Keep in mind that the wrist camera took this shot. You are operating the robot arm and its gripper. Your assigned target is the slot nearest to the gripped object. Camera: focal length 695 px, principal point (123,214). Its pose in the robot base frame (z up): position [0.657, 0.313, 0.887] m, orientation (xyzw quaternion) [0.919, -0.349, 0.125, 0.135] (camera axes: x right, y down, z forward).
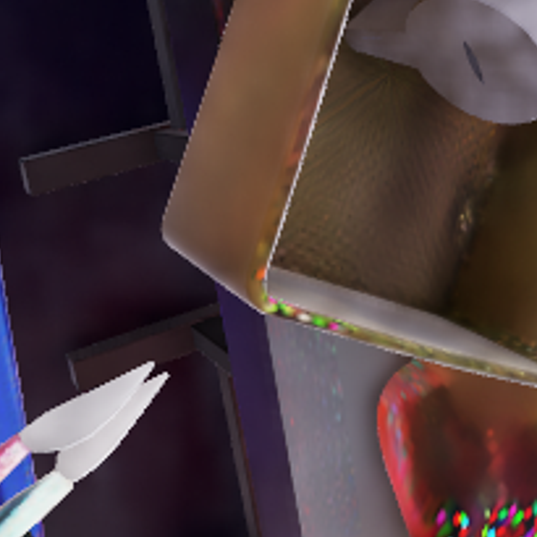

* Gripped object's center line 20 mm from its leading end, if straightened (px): (97,430)
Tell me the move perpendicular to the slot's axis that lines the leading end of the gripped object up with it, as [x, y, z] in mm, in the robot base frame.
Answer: [0.0, 2.0, 4.2]
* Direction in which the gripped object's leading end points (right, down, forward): [0.74, -0.66, -0.13]
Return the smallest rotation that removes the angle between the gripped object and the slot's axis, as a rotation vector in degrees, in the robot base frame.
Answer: [0, 15, -4]
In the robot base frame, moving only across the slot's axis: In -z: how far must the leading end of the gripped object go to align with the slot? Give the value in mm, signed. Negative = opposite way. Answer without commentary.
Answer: -4.2
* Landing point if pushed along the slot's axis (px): (463,69)
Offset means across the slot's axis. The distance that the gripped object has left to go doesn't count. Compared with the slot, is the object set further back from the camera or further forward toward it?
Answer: Further back
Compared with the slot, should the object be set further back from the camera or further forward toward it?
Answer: Further forward
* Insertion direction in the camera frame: [0.72, -0.68, 0.14]
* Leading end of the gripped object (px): (160,368)
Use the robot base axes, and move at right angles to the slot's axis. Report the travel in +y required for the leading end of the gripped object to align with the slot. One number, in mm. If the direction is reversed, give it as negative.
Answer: +2.0
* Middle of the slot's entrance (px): (473,62)
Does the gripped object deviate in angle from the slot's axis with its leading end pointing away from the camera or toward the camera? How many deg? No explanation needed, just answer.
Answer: 15° toward
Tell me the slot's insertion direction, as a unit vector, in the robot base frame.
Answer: [1.00, 0.00, 0.00]
